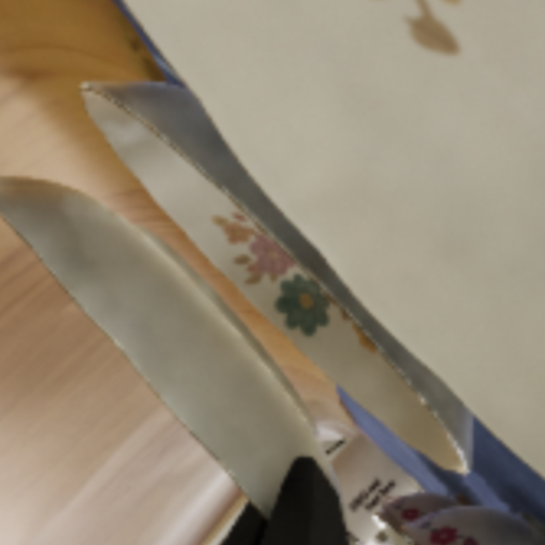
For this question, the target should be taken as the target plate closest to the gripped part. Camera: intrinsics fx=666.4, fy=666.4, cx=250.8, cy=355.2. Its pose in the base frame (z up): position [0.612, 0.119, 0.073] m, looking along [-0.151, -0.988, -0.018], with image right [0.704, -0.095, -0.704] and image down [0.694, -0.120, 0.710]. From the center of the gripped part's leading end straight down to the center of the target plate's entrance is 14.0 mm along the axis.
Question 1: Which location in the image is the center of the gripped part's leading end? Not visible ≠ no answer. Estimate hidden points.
(224, 334)
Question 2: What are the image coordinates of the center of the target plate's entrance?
(269, 291)
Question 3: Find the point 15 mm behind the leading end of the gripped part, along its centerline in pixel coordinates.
(173, 378)
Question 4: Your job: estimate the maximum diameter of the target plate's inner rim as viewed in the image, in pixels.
521
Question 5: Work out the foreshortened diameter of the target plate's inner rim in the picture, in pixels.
60
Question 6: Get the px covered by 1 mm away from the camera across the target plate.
0.5
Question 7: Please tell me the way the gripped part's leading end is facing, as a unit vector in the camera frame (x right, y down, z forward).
[0.75, -0.65, 0.14]
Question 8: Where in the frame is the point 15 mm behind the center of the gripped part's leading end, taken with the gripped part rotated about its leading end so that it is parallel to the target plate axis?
(177, 381)
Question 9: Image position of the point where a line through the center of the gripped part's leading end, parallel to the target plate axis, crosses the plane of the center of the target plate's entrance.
(268, 290)
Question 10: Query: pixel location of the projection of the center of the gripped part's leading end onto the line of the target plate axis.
(225, 335)
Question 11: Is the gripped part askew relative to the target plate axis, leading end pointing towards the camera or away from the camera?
away
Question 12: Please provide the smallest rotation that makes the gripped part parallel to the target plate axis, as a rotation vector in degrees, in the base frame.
[7, 3, 0]
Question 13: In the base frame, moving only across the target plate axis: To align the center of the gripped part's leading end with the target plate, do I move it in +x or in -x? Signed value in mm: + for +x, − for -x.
0.5
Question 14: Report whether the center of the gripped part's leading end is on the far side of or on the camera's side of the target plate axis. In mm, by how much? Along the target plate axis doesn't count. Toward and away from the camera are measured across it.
Hard to tell from this view: probably between 20.0 mm to the camera's side and 9.0 mm to the far side. A closer look or another angle would help.
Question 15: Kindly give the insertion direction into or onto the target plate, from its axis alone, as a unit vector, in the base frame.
[0.00, 0.00, -1.00]
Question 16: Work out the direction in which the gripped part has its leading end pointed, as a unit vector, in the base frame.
[0.05, -0.13, -0.99]
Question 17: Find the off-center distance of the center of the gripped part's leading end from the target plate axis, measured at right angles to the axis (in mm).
0.7
